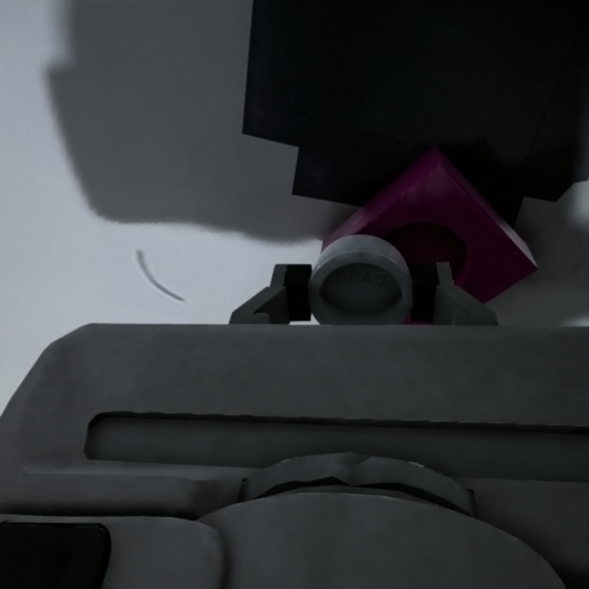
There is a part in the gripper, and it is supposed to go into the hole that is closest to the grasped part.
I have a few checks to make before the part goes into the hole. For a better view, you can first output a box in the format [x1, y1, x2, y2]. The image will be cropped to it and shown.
[200, 50, 550, 400]
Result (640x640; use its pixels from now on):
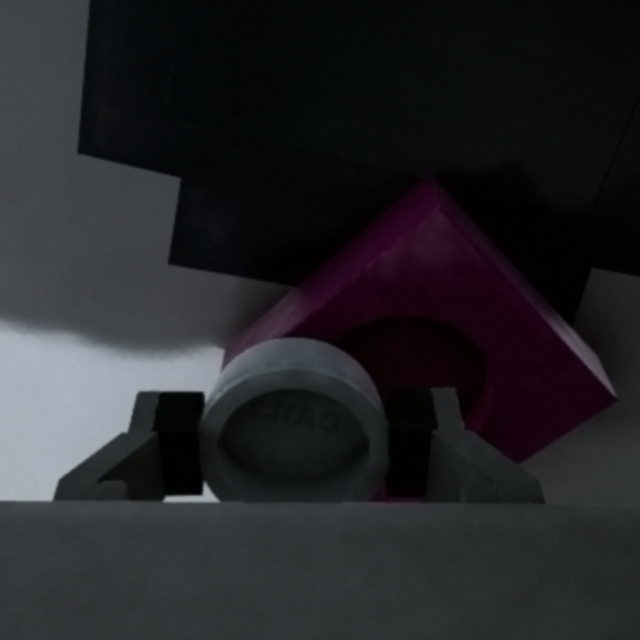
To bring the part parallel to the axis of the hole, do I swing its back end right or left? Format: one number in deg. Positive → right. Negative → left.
-1
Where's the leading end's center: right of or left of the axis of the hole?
Left
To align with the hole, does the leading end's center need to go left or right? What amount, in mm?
Right, 24 mm
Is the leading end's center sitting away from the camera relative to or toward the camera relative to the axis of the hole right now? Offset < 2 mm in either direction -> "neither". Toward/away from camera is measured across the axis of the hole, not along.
Toward
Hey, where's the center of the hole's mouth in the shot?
[399, 397]
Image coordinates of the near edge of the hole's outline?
[399, 315]
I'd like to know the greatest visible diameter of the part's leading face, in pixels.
167 px
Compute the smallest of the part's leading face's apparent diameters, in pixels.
143 px
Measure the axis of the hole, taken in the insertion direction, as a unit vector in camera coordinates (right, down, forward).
[0.13, -0.55, 0.83]
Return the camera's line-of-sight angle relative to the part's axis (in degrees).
30°
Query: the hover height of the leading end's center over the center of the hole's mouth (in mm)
15 mm
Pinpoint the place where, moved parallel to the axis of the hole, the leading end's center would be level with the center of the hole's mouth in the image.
[295, 377]
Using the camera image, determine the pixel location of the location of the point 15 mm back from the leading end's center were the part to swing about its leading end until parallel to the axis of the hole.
[290, 446]
